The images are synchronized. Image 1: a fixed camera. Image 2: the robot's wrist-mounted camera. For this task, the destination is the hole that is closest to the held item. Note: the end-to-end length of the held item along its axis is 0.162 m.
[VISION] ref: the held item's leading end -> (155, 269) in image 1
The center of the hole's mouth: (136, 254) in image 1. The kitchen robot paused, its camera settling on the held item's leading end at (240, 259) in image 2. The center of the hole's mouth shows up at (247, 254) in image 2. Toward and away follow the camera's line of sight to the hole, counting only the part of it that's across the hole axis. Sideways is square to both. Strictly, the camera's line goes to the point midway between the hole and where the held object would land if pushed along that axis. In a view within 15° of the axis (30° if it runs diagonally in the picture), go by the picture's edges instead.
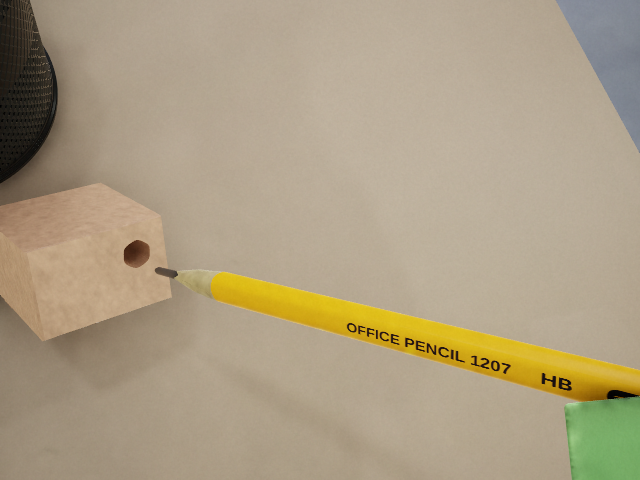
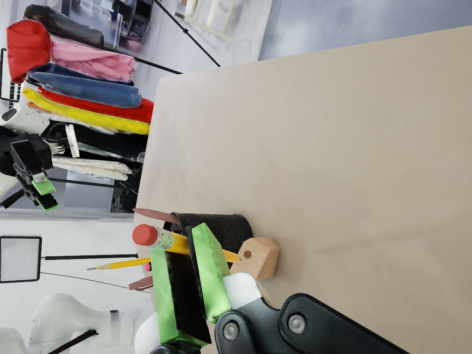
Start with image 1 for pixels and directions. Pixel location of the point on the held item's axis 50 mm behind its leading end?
(297, 306)
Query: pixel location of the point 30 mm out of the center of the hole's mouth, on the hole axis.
(188, 288)
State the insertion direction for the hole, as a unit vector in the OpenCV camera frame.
[-0.61, -0.27, 0.74]
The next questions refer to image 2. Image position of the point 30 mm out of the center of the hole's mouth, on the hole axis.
(241, 260)
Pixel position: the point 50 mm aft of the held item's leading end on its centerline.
(226, 256)
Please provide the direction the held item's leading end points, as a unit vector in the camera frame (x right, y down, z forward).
[0.21, 0.35, 0.91]
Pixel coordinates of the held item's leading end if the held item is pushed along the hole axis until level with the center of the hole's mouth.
(244, 256)
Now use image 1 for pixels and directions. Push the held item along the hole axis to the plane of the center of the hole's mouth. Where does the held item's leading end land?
(125, 249)
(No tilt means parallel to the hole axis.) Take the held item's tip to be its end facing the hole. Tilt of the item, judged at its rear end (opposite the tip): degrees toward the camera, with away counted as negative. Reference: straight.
-3.8°
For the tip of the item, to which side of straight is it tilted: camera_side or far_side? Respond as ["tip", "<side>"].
["tip", "camera_side"]
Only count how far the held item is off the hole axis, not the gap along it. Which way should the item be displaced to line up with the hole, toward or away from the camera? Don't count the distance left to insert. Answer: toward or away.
away
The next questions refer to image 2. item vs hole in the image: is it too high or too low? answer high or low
low
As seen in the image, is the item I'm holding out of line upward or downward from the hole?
downward
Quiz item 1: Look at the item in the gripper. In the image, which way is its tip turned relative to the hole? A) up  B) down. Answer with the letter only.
B
